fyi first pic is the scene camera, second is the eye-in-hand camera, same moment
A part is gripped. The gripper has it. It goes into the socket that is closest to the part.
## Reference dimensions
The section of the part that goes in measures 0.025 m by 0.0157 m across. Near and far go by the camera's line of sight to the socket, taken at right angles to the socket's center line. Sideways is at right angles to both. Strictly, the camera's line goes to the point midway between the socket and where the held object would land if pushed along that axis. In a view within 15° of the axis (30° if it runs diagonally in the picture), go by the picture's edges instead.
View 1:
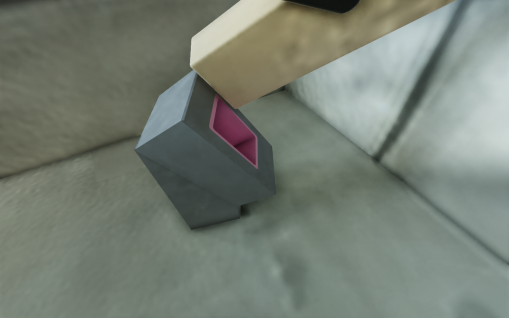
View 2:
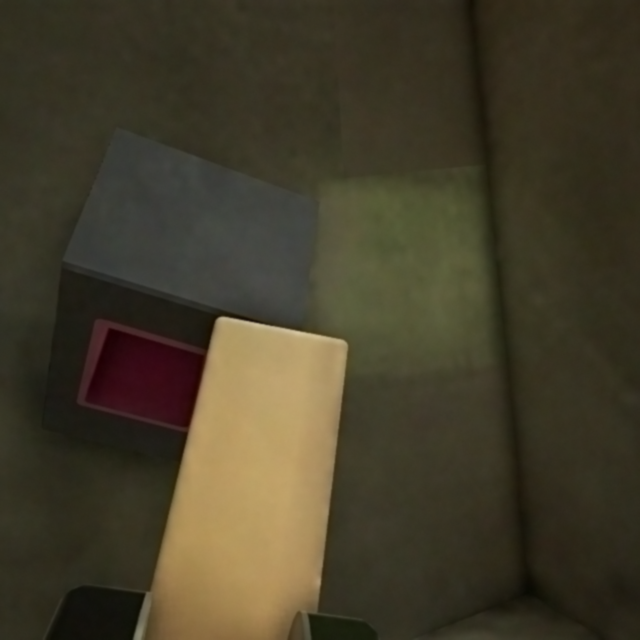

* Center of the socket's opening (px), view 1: (237, 133)
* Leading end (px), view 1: (214, 77)
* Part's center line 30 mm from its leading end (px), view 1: (289, 29)
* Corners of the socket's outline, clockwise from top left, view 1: (217, 97), (255, 136), (256, 166), (212, 128)
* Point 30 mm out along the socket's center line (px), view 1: (309, 97)
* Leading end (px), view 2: (269, 370)
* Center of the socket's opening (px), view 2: (150, 384)
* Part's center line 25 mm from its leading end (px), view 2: (238, 575)
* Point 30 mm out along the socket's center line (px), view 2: (90, 601)
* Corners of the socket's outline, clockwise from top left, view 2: (103, 326), (229, 362), (187, 428), (83, 402)
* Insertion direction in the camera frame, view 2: [0.10, -0.83, 0.55]
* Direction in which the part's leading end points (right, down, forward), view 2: [0.10, -0.86, 0.51]
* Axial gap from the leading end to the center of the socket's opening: 2.4 mm
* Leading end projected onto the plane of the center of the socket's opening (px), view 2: (272, 355)
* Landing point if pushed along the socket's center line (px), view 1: (210, 80)
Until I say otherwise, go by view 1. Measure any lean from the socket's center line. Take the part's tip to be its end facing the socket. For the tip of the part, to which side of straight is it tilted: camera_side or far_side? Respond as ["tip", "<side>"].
["tip", "camera_side"]
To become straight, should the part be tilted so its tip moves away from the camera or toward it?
It should be tilted so its tip moves away from the camera.
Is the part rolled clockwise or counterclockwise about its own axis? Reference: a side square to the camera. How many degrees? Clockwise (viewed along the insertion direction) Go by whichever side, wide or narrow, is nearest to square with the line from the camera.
Counterclockwise, 32°
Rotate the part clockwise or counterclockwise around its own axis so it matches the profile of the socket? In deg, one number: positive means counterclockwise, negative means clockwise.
-11
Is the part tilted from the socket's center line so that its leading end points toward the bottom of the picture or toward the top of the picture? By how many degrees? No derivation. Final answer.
Up, 1°
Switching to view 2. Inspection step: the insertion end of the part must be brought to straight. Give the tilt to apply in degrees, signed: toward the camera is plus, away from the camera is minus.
-2°
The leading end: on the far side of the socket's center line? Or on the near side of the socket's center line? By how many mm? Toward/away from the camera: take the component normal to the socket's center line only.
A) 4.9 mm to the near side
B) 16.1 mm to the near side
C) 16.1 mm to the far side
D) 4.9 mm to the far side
B
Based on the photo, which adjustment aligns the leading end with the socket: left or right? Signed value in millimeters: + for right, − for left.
-15.4
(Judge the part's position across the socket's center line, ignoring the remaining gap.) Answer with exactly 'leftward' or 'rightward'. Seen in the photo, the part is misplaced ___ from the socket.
rightward
